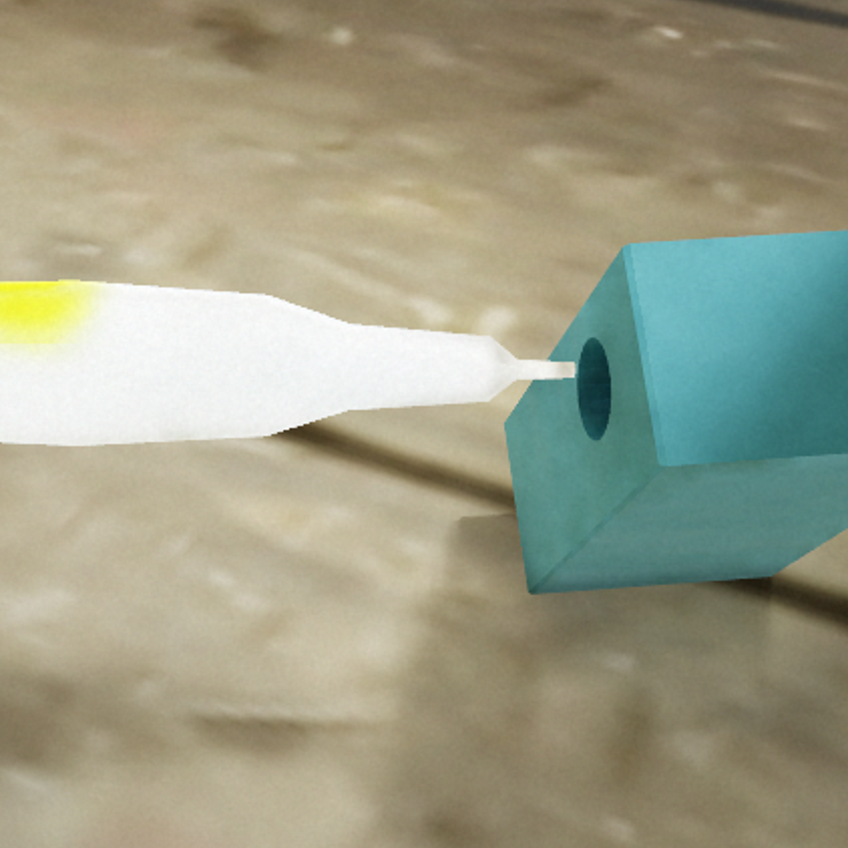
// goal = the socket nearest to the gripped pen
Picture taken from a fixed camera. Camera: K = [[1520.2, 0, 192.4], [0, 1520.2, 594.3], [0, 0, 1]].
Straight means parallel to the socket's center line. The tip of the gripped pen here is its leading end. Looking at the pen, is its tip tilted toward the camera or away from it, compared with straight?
toward
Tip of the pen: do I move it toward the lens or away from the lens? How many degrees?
Away from the lens, 8°
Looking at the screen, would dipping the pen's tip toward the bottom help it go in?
No
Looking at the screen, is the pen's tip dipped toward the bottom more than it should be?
Yes
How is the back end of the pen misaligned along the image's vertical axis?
Tilted up
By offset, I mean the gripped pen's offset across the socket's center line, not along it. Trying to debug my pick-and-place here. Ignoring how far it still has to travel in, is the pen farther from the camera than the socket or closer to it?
Closer
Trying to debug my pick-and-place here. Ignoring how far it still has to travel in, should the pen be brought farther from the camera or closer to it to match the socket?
Farther
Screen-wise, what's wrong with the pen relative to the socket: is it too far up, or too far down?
It's too far up on the screen.
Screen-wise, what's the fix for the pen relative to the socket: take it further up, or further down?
Take it further down on the screen.
